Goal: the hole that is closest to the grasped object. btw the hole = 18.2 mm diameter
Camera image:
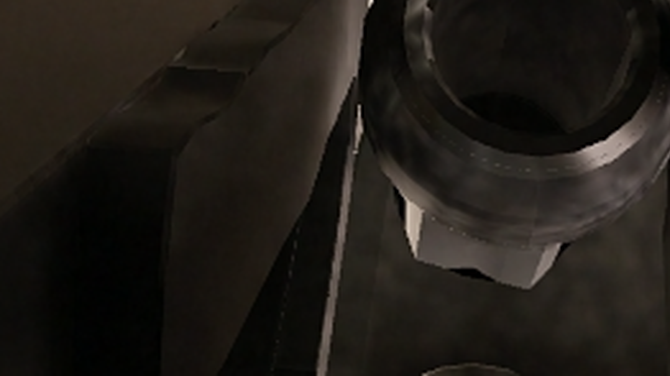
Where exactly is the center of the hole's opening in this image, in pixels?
(492, 176)
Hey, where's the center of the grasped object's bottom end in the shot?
(492, 181)
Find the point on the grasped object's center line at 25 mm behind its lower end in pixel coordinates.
(526, 53)
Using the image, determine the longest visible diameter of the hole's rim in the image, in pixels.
206 px
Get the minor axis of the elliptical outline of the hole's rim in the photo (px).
199 px
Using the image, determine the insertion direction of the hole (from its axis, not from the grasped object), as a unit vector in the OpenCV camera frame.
[0.05, 0.32, 0.95]
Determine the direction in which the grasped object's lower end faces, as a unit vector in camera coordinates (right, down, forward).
[-0.02, 0.53, 0.85]
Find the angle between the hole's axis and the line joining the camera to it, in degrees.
6 degrees
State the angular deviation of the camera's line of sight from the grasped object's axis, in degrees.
19 degrees
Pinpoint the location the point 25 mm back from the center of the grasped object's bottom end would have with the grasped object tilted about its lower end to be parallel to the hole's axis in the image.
(502, 141)
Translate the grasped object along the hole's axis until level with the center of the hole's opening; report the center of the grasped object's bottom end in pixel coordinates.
(486, 205)
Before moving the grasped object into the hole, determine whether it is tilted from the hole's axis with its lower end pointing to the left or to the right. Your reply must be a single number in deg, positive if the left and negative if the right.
4
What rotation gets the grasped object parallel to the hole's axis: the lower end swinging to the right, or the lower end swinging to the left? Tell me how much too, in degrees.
Right, 4 degrees
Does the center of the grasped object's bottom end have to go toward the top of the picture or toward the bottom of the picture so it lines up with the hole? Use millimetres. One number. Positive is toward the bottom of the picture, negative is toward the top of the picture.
-3
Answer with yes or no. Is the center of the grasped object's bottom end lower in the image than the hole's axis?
Yes
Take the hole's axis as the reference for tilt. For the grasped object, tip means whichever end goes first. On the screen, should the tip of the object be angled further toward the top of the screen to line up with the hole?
Yes
